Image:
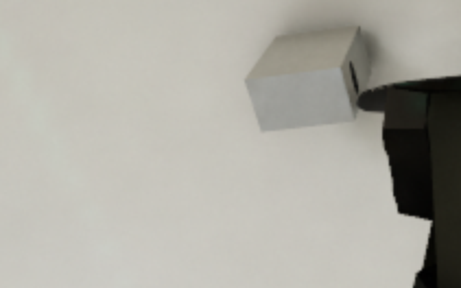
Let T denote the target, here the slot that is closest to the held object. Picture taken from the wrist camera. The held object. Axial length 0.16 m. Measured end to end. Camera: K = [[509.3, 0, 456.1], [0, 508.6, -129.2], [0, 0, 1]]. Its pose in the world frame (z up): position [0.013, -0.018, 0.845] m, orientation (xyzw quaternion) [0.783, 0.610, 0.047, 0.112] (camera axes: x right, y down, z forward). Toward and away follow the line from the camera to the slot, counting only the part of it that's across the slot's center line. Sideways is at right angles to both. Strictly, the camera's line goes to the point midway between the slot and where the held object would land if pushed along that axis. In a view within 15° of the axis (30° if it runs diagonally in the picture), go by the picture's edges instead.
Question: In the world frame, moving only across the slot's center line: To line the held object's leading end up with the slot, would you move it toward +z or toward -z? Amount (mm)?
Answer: -z, 9 mm
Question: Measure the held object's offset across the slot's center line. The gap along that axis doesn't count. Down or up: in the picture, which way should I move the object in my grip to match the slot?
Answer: up
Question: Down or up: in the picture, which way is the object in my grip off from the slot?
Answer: down
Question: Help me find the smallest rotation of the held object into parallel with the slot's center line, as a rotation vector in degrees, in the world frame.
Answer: [0, 0, 0]
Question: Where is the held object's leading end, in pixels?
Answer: (357, 102)
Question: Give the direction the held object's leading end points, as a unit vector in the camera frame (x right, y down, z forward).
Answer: [-0.98, 0.17, 0.10]
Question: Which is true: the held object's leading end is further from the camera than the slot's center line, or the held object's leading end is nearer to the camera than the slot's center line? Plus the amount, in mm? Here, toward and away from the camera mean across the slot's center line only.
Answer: Unclear from this view: somewhere between 9 mm nearer and 2 mm further. A closer look or another angle would help.
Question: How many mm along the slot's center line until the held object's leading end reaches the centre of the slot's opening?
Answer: 3 mm
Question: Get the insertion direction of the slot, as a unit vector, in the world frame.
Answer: [-0.07, -1.00, 0.00]
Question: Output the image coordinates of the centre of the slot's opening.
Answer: (354, 78)
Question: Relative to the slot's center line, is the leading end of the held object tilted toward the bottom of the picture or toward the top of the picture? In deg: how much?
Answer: Down, 1°
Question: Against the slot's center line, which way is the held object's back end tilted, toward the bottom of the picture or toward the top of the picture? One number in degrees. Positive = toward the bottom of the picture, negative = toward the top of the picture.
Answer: -1
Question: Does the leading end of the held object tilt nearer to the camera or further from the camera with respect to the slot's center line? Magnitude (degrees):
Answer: 0°
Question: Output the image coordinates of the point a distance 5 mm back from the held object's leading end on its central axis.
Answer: (369, 101)
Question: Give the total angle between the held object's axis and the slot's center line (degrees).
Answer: 1°
